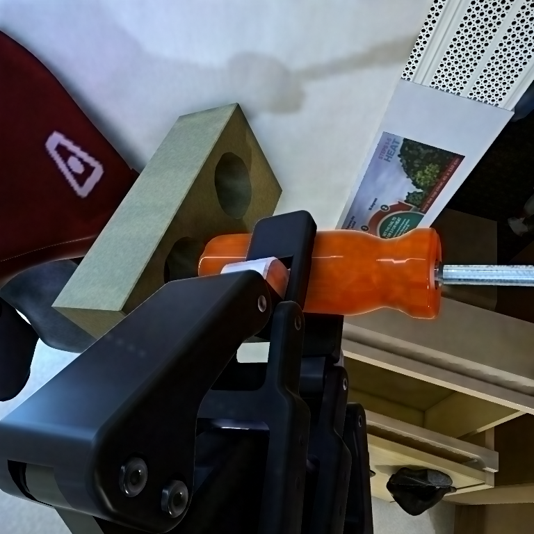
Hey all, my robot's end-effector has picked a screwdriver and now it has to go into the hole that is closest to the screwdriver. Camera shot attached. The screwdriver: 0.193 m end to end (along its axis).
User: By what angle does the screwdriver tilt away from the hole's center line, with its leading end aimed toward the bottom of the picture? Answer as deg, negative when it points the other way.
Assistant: -1
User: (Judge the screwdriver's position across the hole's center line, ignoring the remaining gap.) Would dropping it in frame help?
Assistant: Yes
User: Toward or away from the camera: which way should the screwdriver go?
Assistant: Toward the camera
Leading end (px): [215, 270]
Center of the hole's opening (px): [190, 274]
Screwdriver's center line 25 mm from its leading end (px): [267, 271]
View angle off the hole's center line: 50 degrees
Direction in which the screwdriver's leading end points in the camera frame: [-0.87, -0.01, 0.50]
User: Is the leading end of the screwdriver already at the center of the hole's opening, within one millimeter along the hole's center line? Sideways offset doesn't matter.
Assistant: No
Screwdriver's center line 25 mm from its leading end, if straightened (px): [267, 270]
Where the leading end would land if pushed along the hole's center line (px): [203, 270]
